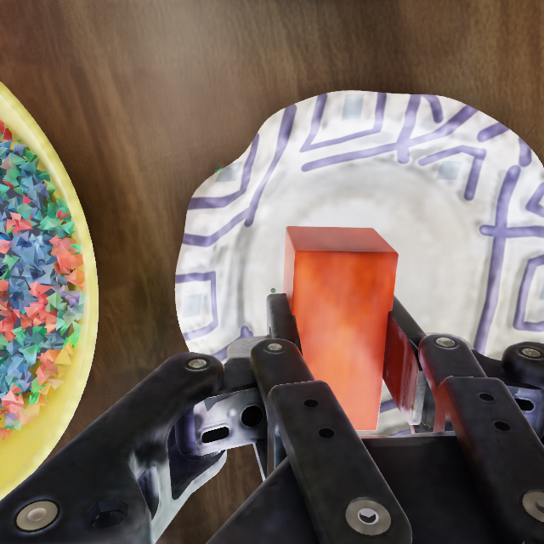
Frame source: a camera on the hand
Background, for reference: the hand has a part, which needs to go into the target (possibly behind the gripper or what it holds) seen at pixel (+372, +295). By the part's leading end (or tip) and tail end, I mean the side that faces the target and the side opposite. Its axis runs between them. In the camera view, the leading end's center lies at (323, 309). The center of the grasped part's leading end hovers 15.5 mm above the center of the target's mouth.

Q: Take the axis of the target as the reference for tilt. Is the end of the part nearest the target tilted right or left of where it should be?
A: left

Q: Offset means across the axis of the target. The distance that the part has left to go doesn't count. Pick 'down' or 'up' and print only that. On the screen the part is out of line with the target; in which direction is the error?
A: down

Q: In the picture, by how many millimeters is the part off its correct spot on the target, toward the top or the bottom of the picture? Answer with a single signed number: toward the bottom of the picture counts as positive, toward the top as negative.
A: +2.1 mm

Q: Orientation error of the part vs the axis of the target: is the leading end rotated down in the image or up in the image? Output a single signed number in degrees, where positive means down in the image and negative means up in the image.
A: -11.1

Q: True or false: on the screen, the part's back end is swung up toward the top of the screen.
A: False

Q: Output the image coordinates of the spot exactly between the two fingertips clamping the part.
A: (328, 318)

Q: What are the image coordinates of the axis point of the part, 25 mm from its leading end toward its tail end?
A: (337, 342)

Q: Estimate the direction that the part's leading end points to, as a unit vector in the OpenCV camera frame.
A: [-0.07, -0.33, 0.94]

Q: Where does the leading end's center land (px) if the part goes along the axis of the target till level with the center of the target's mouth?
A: (320, 300)

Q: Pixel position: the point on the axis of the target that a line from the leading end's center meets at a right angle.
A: (379, 303)
